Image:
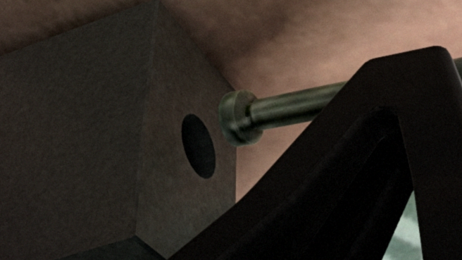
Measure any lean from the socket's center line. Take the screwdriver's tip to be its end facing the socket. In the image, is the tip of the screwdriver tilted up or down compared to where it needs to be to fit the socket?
up
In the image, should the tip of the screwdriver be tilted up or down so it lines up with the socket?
down
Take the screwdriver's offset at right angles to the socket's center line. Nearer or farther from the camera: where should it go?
farther
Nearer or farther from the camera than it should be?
nearer
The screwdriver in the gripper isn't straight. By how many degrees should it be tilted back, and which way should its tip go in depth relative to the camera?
10.6°, tip toward the camera
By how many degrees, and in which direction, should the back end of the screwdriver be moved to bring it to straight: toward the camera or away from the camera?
10.6°, away from the camera
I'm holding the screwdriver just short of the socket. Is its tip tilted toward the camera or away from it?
Away from the camera.
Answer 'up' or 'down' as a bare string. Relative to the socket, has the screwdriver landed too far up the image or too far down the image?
up
